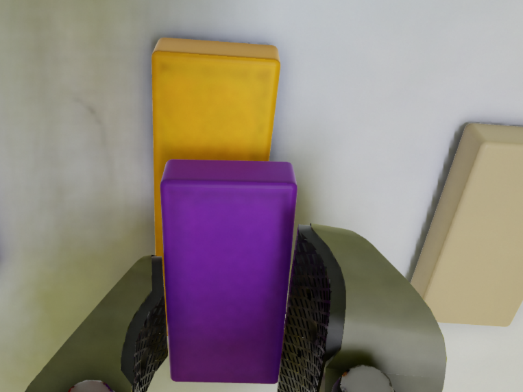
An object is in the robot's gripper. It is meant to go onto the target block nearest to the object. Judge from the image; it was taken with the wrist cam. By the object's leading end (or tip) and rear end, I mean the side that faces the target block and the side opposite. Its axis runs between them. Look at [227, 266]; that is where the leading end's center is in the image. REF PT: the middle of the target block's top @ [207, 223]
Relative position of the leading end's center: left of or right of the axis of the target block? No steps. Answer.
Right
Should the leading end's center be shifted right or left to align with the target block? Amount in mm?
Left, 5.9 mm
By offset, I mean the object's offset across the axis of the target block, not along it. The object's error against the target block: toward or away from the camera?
Away
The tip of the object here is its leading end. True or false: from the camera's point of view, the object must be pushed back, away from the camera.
False
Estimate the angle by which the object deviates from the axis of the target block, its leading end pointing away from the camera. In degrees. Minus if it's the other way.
4
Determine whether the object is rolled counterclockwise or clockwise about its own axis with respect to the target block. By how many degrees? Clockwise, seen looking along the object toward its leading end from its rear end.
Counterclockwise, 3 degrees
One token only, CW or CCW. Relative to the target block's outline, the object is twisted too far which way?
CCW
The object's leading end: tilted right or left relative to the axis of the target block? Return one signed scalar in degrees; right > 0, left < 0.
0
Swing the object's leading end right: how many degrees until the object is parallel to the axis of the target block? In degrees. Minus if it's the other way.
0
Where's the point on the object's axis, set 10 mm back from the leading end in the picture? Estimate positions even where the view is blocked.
[226, 289]
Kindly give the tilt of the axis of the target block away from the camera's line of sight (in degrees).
34 degrees
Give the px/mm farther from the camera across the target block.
3.1
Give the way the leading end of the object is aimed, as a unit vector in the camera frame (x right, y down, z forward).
[0.02, -0.53, 0.85]
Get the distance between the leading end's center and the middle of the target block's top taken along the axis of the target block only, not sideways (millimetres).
11.5 mm
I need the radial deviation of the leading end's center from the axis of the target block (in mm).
7.8 mm
